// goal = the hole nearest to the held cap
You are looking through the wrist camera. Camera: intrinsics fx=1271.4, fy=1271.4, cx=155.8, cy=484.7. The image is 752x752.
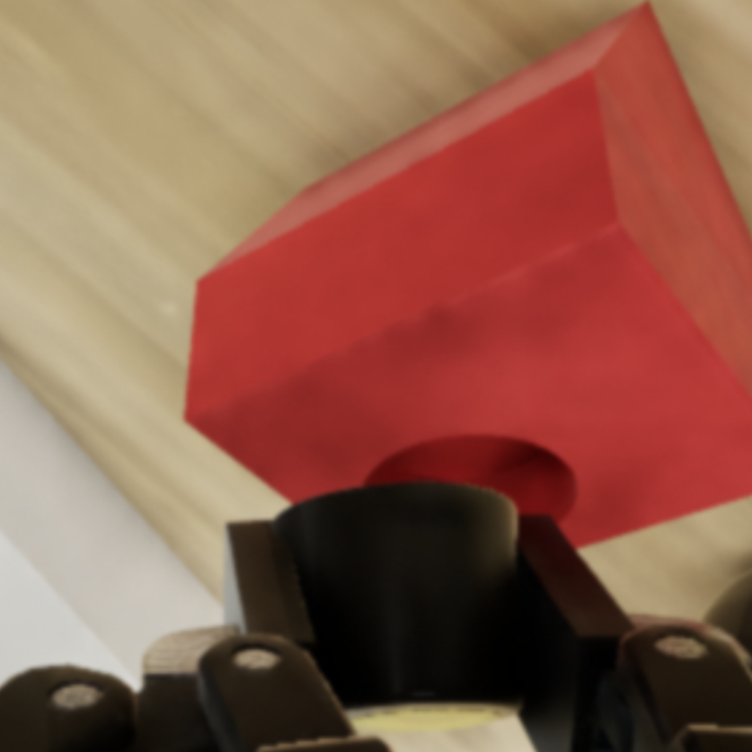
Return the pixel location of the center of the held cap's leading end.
(390,519)
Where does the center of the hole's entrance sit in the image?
(467,497)
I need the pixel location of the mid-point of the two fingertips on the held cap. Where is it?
(382,585)
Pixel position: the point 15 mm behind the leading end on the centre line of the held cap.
(400,631)
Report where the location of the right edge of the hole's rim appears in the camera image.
(577,493)
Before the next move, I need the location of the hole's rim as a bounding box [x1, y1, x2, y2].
[360, 434, 578, 552]
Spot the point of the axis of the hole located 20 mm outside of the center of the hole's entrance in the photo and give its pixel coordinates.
(473,604)
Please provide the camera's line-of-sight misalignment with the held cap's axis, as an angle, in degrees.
74
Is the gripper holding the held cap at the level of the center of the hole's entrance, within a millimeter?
No
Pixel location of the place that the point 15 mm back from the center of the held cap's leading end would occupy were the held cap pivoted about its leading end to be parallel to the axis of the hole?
(392,619)
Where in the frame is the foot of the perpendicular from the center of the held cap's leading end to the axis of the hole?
(476,644)
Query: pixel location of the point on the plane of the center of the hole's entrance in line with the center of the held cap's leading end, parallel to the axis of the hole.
(387,361)
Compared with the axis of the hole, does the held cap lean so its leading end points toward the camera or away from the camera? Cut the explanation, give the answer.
Toward
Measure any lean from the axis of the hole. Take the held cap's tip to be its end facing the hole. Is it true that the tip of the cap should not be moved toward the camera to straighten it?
Yes
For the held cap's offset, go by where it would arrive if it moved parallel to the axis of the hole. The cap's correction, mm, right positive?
11 mm
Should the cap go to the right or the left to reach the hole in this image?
The right
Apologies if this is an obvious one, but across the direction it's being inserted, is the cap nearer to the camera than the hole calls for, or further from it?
nearer
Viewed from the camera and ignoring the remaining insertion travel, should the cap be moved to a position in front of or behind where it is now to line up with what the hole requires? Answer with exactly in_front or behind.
behind
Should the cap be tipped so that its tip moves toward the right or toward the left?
Its tip should move toward the right.
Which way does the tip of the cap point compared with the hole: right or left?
Left
